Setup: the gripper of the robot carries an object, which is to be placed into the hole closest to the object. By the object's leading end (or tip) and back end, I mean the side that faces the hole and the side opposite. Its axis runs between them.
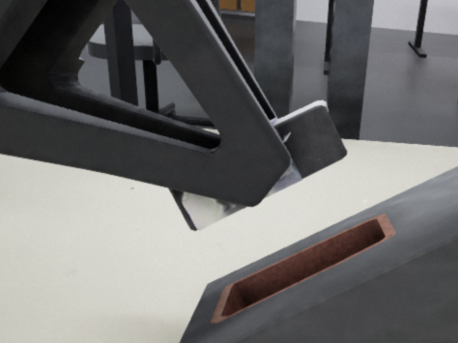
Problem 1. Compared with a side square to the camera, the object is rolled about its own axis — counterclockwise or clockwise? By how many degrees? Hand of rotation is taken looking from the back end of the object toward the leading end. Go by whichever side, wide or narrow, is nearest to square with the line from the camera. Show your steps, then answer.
Across its leading end, its midline runs from [198, 224] to [347, 152]
Square to the camera, that would run from [196, 227] to [345, 150]
So it's rolled about 8° clockwise
So: Clockwise, 8 degrees

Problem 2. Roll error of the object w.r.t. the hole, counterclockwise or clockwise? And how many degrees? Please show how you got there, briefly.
Across its leading end, its midline runs from [198, 224] to [347, 152]
Matched to the hole, that would run from [198, 223] to [347, 152]
So it's rolled about 1° counterclockwise
So: Counterclockwise, 1 degree

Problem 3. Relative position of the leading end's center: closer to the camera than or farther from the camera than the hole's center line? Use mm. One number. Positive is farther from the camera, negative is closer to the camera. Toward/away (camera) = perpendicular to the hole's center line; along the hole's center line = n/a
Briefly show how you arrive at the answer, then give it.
Leading end at [272, 188], hole at [303, 264]
Gap along the axis ≈ 18.9 mm
Pushed straight in, it lands at [306, 253]
Its miss has a component of 8.5 px farther from the camera
Scale that way ≈ 1.31 px/mm
Offset = 8.5 / 1.31 = 6.5 mm
So: 6.5
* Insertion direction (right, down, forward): [0.42, 0.88, 0.21]
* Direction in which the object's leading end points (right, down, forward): [0.42, 0.88, 0.21]
